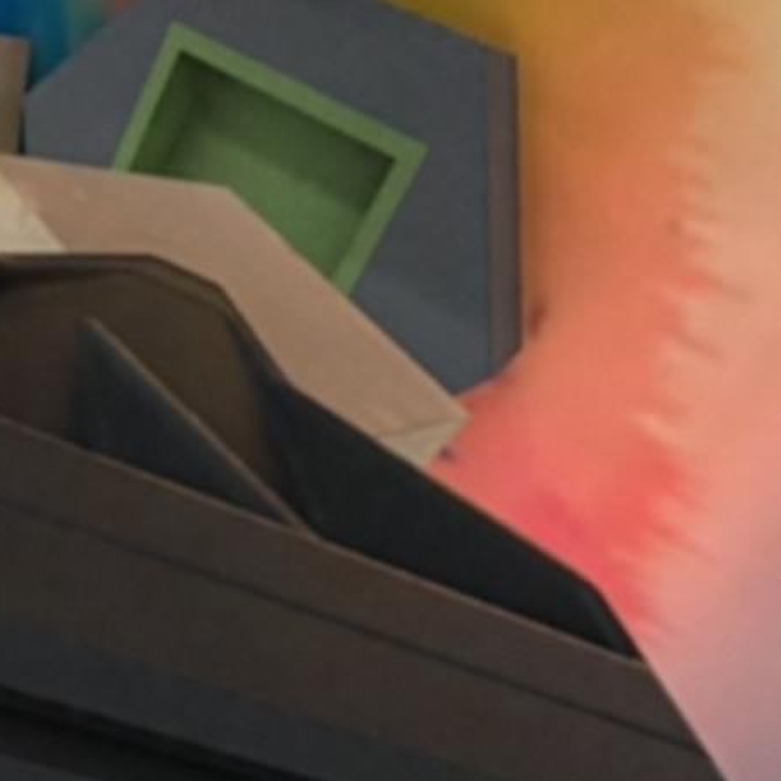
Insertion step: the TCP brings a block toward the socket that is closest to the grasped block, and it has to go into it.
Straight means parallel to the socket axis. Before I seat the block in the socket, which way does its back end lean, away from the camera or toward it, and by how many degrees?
Away from the camera, by 6.7 degrees.
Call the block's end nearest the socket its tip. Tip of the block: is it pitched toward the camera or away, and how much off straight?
Toward, 6.7°
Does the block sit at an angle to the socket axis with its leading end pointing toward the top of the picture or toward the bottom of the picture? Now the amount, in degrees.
Down, 10.2°
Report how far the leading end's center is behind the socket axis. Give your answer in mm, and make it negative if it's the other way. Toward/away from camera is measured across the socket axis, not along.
-15
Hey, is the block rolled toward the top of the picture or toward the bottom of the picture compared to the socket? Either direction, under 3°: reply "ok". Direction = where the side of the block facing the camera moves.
Down
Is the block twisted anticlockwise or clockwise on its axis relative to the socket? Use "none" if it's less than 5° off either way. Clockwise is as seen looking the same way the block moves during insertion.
Clockwise
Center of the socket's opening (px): (224, 219)
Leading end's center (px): (238, 419)
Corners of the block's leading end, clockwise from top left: (228, 187), (472, 416), (249, 661), (73, 421)
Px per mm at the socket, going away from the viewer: 3.9
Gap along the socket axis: 51 mm
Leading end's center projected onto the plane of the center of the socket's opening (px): (338, 363)
